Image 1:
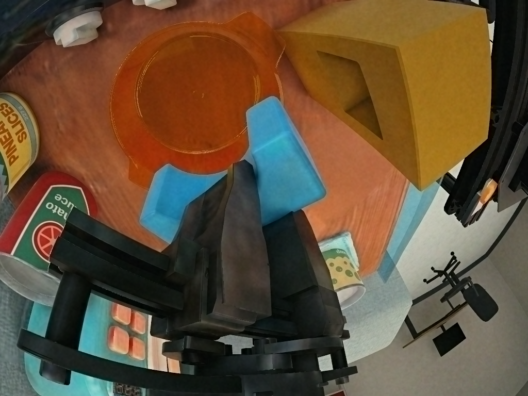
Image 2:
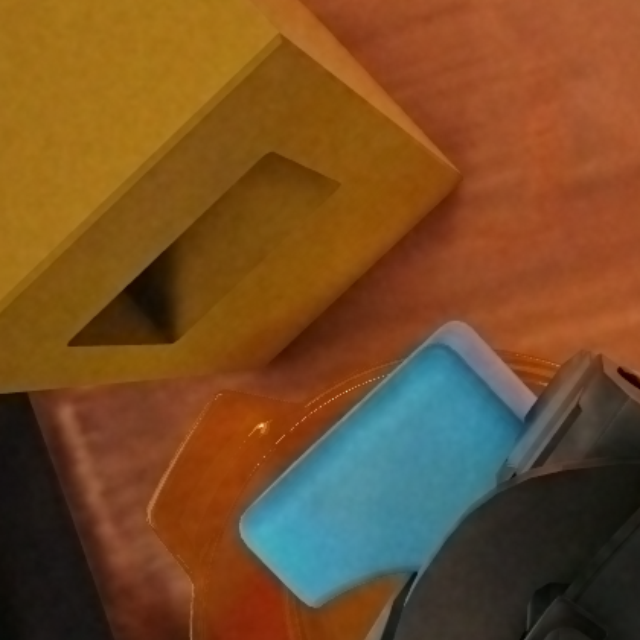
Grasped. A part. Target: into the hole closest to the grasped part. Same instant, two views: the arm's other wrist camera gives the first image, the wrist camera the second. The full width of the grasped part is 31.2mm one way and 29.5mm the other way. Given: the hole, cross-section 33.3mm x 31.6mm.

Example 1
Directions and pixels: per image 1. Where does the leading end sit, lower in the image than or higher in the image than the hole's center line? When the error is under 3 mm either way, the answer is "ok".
lower
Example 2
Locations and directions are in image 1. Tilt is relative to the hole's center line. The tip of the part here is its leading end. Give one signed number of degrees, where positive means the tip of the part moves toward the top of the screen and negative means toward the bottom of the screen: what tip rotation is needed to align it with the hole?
4.5
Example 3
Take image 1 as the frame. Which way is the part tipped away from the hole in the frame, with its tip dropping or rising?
dropping
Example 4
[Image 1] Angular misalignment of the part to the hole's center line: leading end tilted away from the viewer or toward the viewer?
toward
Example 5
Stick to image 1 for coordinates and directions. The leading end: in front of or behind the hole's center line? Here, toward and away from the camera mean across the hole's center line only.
in front
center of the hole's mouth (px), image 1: [349, 91]
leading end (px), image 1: [302, 142]
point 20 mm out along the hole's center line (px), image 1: [307, 117]
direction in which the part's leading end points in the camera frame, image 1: [0.85, -0.43, -0.30]
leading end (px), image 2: [353, 409]
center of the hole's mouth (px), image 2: [216, 257]
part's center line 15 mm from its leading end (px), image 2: [439, 499]
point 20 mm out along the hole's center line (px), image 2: [320, 372]
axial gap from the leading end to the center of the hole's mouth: 27.6 mm
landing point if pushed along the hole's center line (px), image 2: [200, 241]
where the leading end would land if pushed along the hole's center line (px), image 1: [364, 103]
